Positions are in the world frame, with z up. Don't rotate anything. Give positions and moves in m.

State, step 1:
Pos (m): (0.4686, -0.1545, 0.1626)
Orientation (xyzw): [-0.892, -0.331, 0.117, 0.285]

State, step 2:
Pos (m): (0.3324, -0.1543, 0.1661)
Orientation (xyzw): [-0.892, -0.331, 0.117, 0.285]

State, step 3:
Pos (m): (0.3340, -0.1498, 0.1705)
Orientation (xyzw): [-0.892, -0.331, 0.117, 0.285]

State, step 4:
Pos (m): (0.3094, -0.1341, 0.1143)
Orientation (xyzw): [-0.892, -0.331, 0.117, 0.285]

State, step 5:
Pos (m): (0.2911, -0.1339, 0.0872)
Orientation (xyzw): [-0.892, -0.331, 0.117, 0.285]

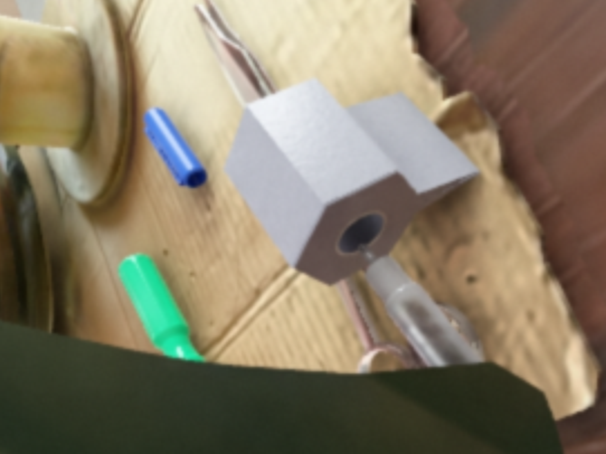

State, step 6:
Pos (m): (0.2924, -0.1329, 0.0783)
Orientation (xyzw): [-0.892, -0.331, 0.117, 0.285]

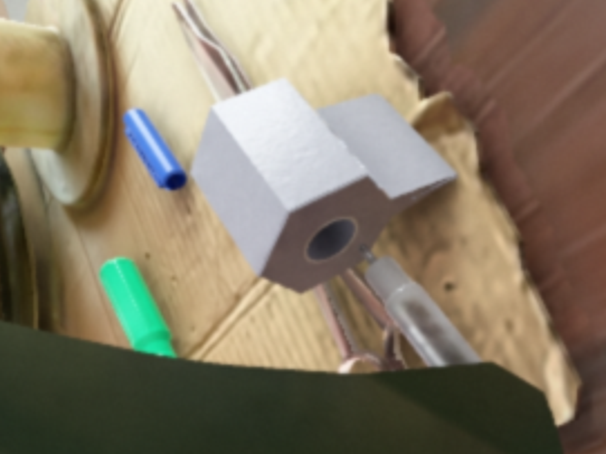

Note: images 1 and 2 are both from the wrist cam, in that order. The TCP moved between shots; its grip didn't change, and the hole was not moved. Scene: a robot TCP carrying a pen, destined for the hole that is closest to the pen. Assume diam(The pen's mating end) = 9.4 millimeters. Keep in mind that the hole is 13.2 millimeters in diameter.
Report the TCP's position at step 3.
(0.3340, -0.1498, 0.1705)
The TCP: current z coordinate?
0.0783 m
